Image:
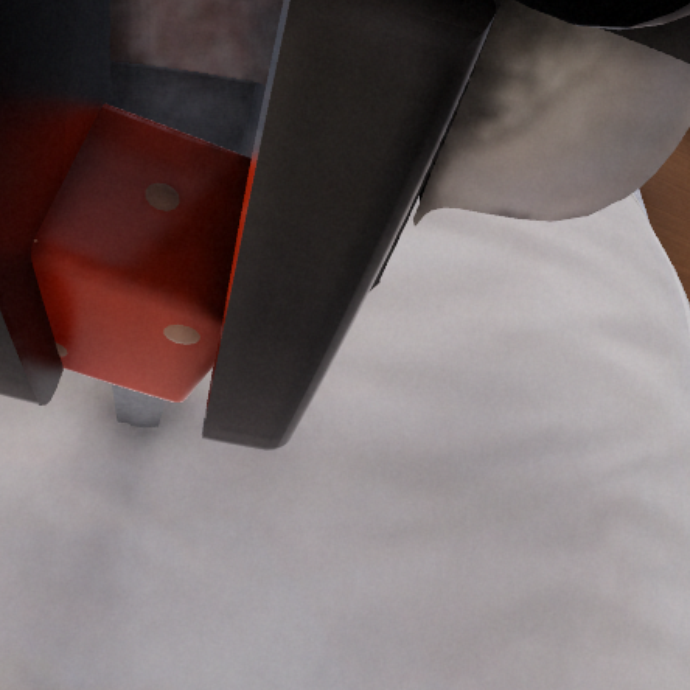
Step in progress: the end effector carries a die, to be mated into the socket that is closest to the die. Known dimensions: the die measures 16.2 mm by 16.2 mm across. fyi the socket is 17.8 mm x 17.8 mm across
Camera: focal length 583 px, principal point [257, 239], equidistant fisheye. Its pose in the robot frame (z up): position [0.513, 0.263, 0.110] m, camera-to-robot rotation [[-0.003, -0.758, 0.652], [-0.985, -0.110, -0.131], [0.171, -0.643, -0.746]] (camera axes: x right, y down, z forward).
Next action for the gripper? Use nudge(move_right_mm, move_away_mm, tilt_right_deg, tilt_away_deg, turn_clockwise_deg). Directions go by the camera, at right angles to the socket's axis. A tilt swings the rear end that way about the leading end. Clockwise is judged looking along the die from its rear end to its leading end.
nudge(-0.2, 0.1, 6, -1, -12)
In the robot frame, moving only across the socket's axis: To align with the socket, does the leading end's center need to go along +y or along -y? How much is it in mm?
0.2 mm +y
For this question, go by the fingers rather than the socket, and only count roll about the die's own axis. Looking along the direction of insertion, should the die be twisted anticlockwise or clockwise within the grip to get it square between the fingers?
anticlockwise
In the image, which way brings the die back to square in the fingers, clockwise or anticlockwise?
anticlockwise
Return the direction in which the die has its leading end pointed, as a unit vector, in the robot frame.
[0.99, -0.10, 0.01]
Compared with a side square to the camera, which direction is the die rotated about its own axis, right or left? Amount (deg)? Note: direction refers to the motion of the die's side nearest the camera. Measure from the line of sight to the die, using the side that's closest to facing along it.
4° right
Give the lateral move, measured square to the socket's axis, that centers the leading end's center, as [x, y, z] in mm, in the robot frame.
[0.0, 0.2, -0.1]
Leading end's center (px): [157, 189]
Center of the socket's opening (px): [162, 143]
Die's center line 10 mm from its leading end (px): [130, 277]
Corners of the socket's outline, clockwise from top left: [73, 55], [271, 83], [236, 216], [75, 195]
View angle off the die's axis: 47°
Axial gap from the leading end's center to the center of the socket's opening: 6.4 mm
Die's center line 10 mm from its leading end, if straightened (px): [143, 277]
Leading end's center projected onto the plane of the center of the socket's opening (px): [165, 143]
